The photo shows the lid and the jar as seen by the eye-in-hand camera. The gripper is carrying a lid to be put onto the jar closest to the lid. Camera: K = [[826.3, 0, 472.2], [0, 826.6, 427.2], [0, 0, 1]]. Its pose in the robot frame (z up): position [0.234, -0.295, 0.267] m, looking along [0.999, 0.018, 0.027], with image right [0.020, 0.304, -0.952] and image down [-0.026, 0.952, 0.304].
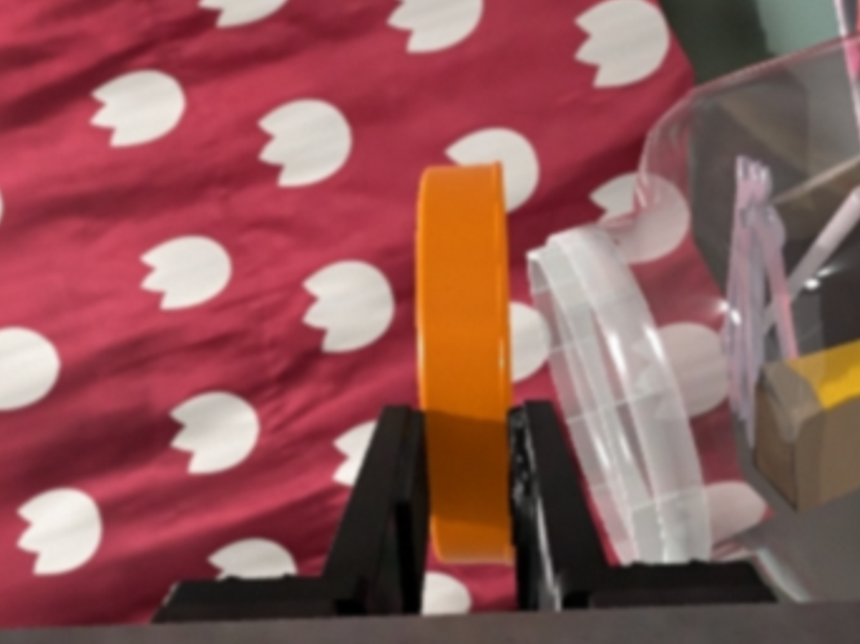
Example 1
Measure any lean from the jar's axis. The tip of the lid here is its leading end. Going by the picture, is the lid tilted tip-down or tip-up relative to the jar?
tip-down
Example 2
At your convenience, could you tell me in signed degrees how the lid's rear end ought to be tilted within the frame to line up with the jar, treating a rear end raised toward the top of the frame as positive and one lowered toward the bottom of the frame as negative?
-16°
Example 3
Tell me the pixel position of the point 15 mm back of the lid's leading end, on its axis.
(455, 368)
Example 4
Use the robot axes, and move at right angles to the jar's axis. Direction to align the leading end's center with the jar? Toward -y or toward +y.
+y
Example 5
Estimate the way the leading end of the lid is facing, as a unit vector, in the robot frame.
[0.00, 0.27, -0.96]
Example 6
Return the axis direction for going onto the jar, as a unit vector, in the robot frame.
[0.00, 0.00, -1.00]
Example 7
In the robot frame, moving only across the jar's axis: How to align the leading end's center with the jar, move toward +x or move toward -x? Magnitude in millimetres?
Unclear from this view: somewhere between 5.0 mm -x and 24.0 mm +x. I'd look again from closer, or from another side.
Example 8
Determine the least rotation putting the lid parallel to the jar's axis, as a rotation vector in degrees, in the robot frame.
[-16, 0, 0]
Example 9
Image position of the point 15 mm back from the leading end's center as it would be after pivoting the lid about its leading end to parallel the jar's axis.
(457, 382)
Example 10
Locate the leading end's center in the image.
(506, 366)
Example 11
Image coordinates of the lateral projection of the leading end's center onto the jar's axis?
(526, 434)
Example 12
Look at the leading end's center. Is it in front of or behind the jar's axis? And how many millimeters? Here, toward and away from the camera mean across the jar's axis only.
Hard to tell from this view: somewhere between 17.0 mm in front and 13.0 mm behind. I'd look again from closer, or from another side.
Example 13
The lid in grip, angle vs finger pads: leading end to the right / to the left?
Right
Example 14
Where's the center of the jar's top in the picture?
(579, 417)
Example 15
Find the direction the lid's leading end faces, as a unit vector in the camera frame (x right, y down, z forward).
[1.00, -0.03, -0.02]
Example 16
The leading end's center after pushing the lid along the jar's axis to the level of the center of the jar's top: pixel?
(562, 348)
